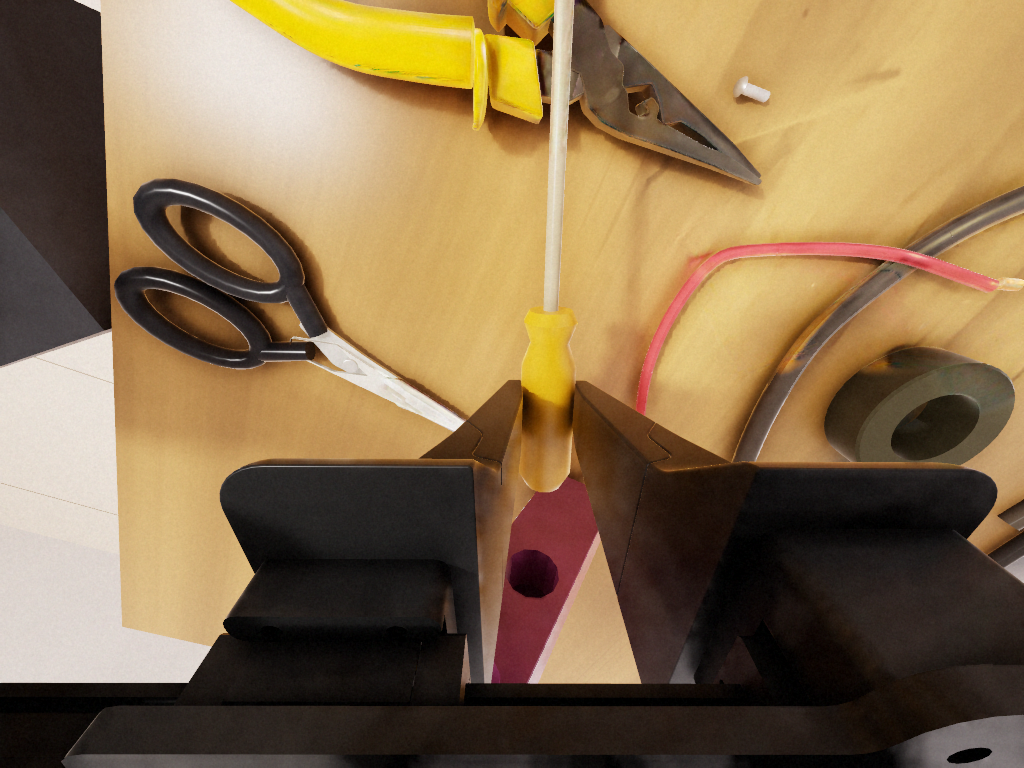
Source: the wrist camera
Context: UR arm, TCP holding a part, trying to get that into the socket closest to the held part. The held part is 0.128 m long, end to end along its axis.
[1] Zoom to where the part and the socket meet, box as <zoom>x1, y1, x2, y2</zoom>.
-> <zoom>400, 300, 740, 640</zoom>
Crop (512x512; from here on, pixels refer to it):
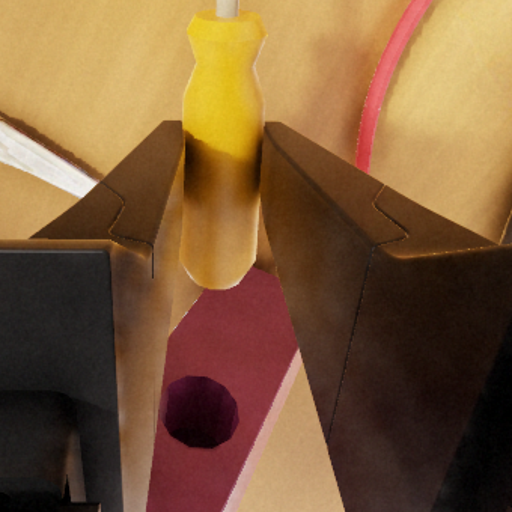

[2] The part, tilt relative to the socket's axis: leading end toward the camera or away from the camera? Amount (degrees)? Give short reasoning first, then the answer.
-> Leading end at [215, 275]
50 mm back along its center line: [225, 58]
If it were straight, that would be at [250, 64]
The difference has a component of 3.9 px away from the camera
At about 1.8 px/mm, that's 3.9 / 1.8 = 2.2 mm
Its tail end leans asin(2.2 / 50) = 3° that way, so its leading end points toward the camera
Final answer: toward, 3°

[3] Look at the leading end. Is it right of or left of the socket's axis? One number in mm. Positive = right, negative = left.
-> -1.2

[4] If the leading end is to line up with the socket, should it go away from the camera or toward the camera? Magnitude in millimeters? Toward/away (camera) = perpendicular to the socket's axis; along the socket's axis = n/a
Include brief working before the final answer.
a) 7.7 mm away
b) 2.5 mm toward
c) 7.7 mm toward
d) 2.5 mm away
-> Leading end at [215, 275], socket at [199, 409]
Gap along the axis ≈ 34.3 mm
Pushed straight in, it lands at [198, 381]
Its miss has a component of 27.6 px away from the camera
Scale that way ≈ 3.57 px/mm
Offset = 27.6 / 3.57 = 7.7 mm
Final answer: c
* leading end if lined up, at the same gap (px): [217, 301]
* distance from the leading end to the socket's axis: 7.8 mm
